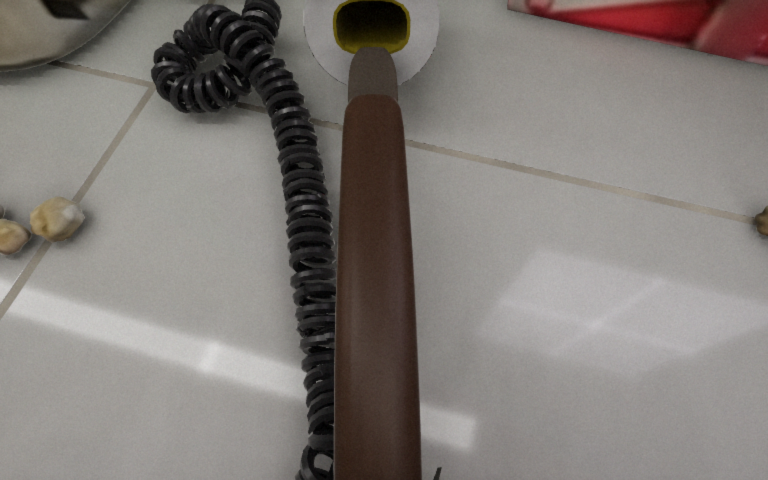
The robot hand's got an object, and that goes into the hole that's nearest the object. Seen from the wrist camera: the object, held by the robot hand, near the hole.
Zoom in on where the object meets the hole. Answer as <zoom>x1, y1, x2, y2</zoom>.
<zoom>210, 0, 450, 240</zoom>
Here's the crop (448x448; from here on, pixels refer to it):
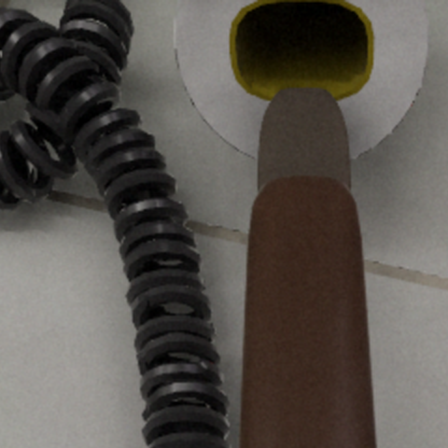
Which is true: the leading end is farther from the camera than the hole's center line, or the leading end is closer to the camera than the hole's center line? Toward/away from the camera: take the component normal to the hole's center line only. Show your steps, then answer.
Leading end at (303, 89), hole at (301, 51)
Gap along the axis ≈ 5.7 mm
Pushed straight in, it lands at (303, 75)
Its miss has a component of 23.9 px farther from the camera
Scale that way ≈ 5.87 px/mm
Offset = 23.9 / 5.87 = 4.1 mm
Final answer: Farther
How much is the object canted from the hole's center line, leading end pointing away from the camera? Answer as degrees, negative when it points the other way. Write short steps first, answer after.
If it were straight, the object would be seen about 23° from end-on
It's seen about 42° from end-on
Its rear end leans 42 - 23 = 19° farther from the camera, so its leading end points closer to the camera
Final answer: -19
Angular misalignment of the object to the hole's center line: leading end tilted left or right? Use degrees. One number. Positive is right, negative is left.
-2
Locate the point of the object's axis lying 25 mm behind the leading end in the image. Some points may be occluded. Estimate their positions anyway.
(304, 204)
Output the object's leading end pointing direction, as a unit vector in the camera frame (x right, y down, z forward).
[-0.02, -0.90, 0.43]
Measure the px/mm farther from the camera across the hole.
6.0
